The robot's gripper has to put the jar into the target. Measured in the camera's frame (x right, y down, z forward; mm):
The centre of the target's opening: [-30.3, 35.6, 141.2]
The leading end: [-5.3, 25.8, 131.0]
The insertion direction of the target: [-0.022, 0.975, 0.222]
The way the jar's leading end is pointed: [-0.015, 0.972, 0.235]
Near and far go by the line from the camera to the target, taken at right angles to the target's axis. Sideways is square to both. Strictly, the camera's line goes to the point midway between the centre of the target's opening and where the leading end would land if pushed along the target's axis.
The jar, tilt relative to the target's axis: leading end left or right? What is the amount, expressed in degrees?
1° right
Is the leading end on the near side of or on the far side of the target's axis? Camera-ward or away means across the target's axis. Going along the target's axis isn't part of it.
near side
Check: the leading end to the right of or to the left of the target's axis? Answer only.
right
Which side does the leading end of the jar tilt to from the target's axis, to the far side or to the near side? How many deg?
1° to the far side
